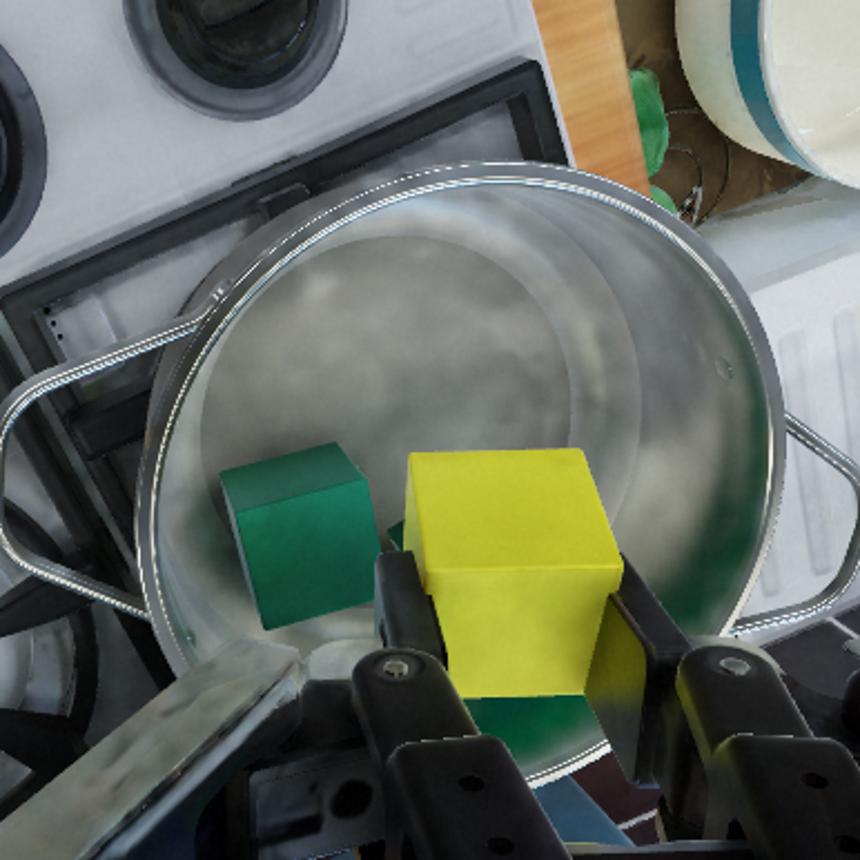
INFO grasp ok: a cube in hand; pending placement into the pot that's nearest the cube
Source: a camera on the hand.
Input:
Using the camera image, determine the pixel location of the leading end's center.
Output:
(487, 515)

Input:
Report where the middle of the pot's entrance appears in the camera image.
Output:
(479, 517)

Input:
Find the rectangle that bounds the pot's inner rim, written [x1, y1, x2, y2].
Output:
[159, 182, 765, 784]

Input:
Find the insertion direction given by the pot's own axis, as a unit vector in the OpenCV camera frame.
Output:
[-0.22, -0.37, 0.91]

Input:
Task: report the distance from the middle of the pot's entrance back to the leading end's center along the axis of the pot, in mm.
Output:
12.4 mm

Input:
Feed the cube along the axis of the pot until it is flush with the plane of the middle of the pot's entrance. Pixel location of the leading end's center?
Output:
(463, 491)

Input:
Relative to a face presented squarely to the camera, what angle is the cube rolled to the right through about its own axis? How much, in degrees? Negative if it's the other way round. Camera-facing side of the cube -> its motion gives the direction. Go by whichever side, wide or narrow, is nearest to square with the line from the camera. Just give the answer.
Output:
+15

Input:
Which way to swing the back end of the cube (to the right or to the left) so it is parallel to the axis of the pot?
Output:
Right

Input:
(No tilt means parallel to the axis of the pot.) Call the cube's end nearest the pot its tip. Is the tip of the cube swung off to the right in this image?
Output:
Yes.

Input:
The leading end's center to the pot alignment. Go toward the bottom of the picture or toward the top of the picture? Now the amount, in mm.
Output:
Down, 5.6 mm

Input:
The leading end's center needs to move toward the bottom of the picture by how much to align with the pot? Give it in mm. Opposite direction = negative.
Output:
+5.6

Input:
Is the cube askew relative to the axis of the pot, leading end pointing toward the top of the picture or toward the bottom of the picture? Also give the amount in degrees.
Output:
Up, 19°

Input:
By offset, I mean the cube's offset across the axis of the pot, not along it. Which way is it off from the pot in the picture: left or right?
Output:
Left

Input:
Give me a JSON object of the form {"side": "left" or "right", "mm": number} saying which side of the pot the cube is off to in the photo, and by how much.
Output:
{"side": "left", "mm": 3.4}

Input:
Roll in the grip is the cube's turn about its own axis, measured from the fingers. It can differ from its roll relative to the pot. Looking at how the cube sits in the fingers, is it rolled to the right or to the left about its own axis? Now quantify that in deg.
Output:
Left, 1°
